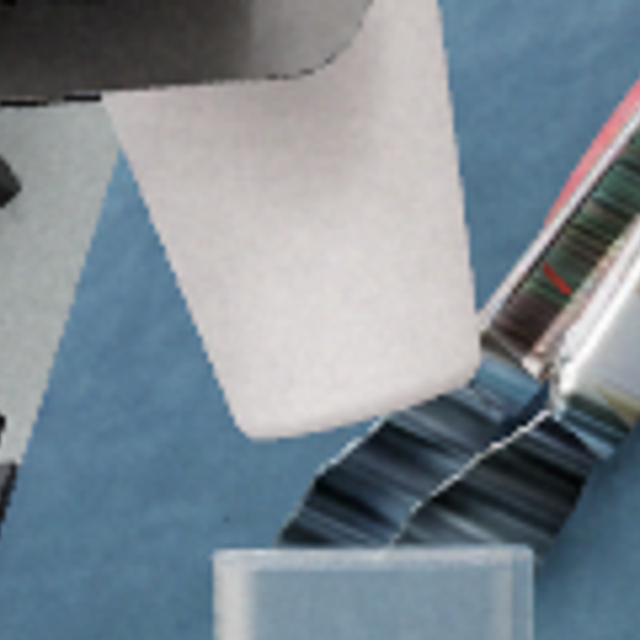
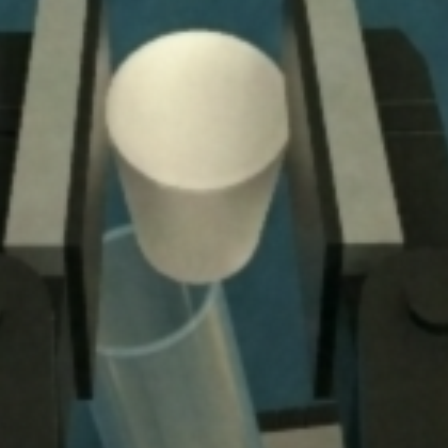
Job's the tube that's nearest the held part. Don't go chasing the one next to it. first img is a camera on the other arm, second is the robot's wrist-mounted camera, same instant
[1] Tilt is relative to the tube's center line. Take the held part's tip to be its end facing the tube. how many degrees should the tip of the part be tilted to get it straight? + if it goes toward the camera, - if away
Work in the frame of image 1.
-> +11°
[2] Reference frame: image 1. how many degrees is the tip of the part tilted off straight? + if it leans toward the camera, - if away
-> -11°
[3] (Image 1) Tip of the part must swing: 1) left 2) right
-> 1
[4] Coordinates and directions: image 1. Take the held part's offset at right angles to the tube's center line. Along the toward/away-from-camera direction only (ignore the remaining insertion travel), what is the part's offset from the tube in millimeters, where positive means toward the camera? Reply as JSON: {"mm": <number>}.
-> {"mm": 9.4}
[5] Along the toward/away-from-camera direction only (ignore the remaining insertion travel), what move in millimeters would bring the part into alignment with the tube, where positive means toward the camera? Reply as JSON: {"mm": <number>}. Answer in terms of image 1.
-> {"mm": -9.4}
